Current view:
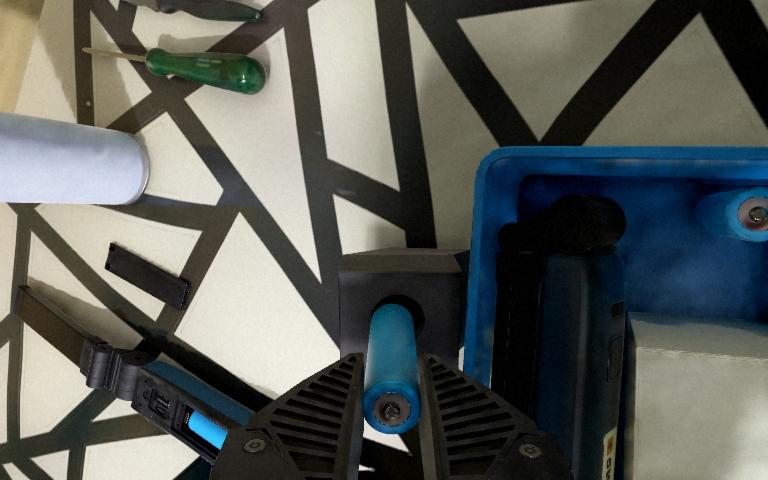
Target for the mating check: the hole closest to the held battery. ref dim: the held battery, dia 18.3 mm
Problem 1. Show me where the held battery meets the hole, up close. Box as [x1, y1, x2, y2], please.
[300, 270, 460, 430]
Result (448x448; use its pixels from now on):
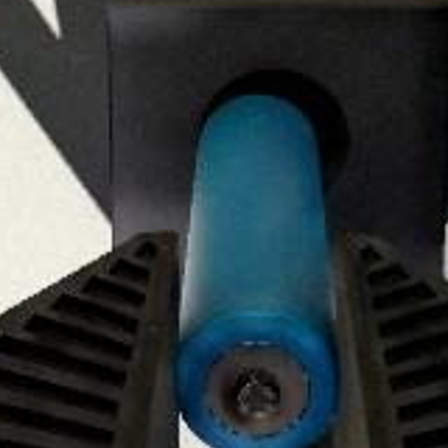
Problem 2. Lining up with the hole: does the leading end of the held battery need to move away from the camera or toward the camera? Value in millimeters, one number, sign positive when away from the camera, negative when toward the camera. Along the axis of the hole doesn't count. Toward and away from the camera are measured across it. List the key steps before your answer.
Leading end at (257, 148), hole at (273, 142)
Gap along the axis ≈ 1.3 mm
Pushed straight in, it lands at (257, 145)
Its miss has a component of 2.5 px away from the camera
Scale that way ≈ 6.04 px/mm
Offset = 2.5 / 6.04 = 0.4 mm
Answer: -0.4
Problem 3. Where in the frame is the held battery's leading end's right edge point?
(317, 145)
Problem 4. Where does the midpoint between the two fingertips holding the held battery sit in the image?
(257, 347)
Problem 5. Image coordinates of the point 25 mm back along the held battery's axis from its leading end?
(257, 220)
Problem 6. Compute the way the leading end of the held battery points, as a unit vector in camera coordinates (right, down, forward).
[0.02, -0.24, 0.97]
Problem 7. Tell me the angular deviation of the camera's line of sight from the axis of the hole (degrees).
22
